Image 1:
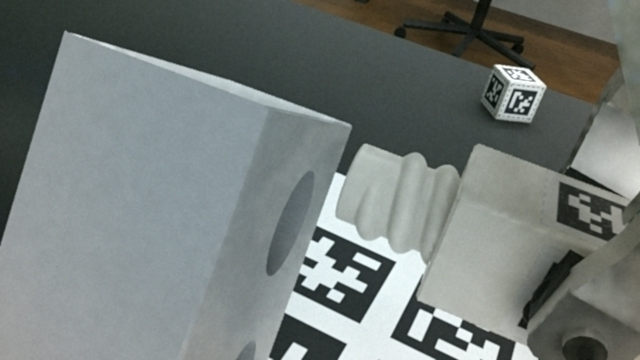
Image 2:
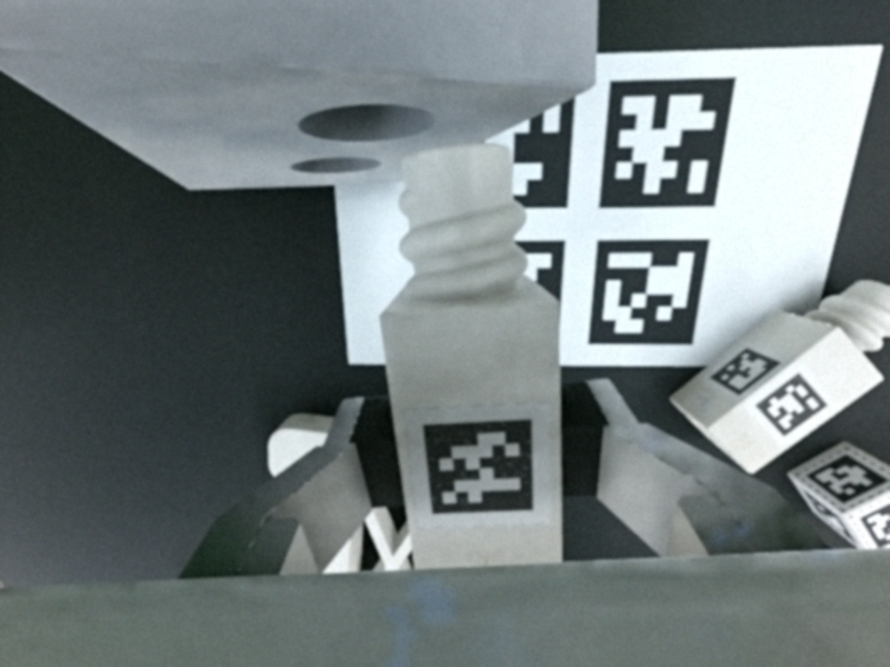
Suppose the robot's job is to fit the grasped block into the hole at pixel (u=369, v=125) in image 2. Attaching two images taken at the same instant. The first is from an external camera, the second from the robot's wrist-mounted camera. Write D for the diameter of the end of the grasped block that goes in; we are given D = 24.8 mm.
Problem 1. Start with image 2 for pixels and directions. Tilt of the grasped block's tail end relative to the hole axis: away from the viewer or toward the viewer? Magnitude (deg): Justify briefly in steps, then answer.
Leading end at (455, 154)
50 mm back along its center line: (474, 402)
If it were straight, that would be at (472, 404)
The difference has a component of 1.7 px away from the viewer
At about 2.06 px/mm, that's 1.7 / 2.06 = 0.8 mm
Its tail end leans asin(0.8 / 50) = 1° that way, so its leading end points toward the viewer
Answer: away, 1°

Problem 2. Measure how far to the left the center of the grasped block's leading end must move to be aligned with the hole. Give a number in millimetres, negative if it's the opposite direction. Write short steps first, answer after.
Leading end at (455, 154), hole at (369, 125)
Gap along the axis ≈ 7.7 mm
Pushed straight in, it lands at (452, 107)
Its miss has a component of 84.7 px to the right
Scale that way ≈ 5.35 px/mm
Offset = 84.7 / 5.35 = 15.8 mm
Answer: 15.8

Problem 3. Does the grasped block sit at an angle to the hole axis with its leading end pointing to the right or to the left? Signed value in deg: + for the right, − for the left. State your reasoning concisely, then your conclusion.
Leading end at (455, 154)
50 mm back along its center line: (474, 402)
If it were straight, that would be at (472, 404)
The difference has a component of 2.8 px to the right
At about 4.59 px/mm, that's 2.8 / 4.59 = 0.6 mm
Its tail end leans asin(0.6 / 50) = 1° that way, so its leading end points to the left
Answer: -1

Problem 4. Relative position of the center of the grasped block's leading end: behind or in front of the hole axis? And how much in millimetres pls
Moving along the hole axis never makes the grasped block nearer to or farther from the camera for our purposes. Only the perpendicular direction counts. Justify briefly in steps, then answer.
Image 2: leading end at (455, 154), hole at (369, 125)
Image 1: leading end at (349, 180), hole at (291, 223)
Let g be the gap along the axis, d the offset away from image 2's camera, and s the offset to the right in image 2
s ≈ 15.8 mm
In image 2 it looks 5.2 mm out along the axis: 0.97 g + 0.24 d - 0.02 s = 5.2
In image 1 it looks -15.3 mm across the axis (down is positive): 0.85 d - 0.52 s = -15.3
Solving: g = 7.7 mm, d = -8.3 mm
Answer: in front, 8.3 mm
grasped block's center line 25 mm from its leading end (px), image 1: (445, 218)
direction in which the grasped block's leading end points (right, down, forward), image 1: [-0.91, -0.36, 0.17]
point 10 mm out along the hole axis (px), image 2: (375, 180)
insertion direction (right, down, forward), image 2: [-0.08, -0.96, -0.26]
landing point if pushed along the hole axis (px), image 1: (321, 169)

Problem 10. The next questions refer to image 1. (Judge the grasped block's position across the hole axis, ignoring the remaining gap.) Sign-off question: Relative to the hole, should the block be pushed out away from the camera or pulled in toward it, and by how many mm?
In toward the camera, 10.0 mm

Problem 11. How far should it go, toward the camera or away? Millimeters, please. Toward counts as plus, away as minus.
+10.0 mm
